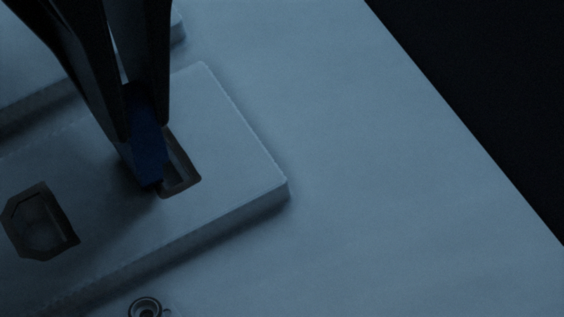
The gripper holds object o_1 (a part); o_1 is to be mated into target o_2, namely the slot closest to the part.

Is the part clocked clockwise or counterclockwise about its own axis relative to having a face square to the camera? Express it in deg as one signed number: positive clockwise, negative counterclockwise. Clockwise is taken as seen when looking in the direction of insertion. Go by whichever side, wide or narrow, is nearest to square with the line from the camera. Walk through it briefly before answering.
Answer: Across its bottom, its midline runs from (126, 166) to (148, 157)
Square to the camera, that would run from (125, 162) to (149, 160)
So it's rolled about 21° counterclockwise
=> -21

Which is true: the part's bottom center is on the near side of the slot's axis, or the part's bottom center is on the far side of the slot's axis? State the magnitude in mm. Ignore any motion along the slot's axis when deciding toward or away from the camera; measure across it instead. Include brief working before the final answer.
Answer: Bottom at (137, 161), slot at (162, 159)
Gap along the axis ≈ 2.9 mm
Pushed straight in, it lands at (139, 168)
Its miss has a component of 2.2 px to the near side
Scale that way ≈ 2.98 px/mm
Offset = 2.2 / 2.98 = 0.7 mm
=> near side, 0.7 mm

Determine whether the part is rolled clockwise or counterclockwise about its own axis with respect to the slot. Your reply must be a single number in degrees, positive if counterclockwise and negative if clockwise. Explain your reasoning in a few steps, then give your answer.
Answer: Across its bottom, its midline runs from (126, 166) to (148, 157)
Matched to the slot, that would run from (126, 166) to (148, 157)
So it's rolled about 0°
=> 0

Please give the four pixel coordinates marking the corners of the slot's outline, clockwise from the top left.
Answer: (134, 141), (158, 128), (191, 177), (165, 190)

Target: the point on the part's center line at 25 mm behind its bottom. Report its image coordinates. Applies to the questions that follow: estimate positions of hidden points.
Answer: (131, 102)

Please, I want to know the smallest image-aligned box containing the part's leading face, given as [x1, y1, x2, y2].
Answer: [111, 132, 163, 191]

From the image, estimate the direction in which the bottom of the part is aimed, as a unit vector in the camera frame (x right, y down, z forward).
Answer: [0.00, 0.60, 0.80]
